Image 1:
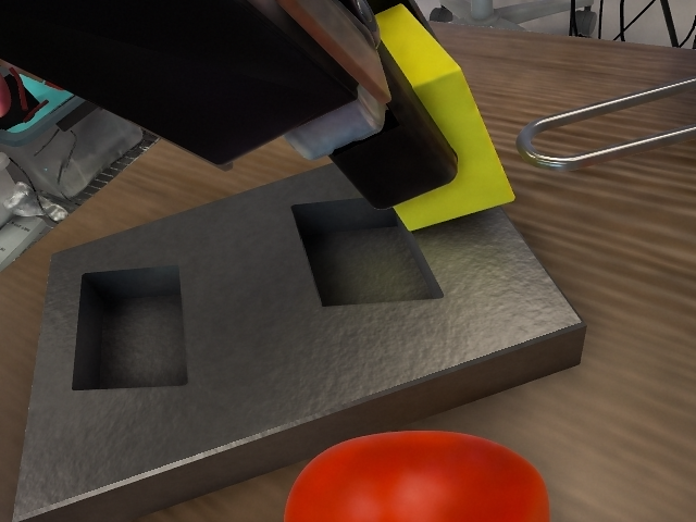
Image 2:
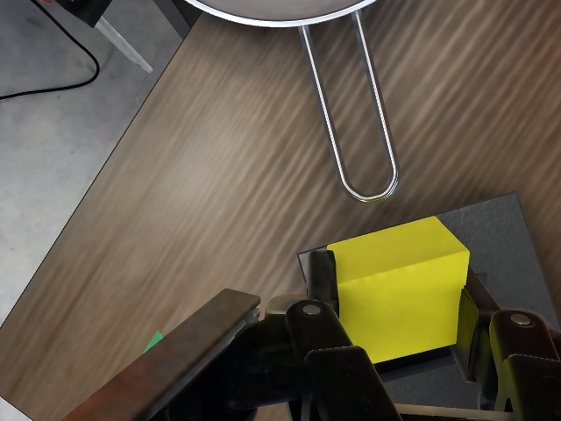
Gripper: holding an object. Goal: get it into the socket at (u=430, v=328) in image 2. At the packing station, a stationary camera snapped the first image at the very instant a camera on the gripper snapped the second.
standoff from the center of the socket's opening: 5 mm
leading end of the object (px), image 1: (434, 174)
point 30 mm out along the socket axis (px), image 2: (449, 343)
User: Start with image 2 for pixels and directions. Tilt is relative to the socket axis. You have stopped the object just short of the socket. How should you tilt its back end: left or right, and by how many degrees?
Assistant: Left, 2°
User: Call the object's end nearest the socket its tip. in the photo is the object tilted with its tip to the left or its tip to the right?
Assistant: left
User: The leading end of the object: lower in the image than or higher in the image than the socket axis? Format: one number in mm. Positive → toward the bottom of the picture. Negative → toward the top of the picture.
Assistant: -22
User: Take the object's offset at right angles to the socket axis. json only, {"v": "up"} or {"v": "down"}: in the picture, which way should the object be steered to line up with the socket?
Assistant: {"v": "down"}
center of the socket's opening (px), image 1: (359, 246)
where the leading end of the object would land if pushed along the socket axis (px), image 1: (436, 188)
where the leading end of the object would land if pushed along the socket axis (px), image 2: (376, 267)
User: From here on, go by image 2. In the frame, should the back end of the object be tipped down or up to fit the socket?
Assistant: up
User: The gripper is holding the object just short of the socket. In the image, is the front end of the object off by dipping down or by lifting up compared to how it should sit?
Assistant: up
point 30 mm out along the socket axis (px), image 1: (336, 156)
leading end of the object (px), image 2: (377, 267)
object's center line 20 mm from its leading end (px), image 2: (385, 288)
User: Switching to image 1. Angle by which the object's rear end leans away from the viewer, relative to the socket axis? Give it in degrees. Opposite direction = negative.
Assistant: -1
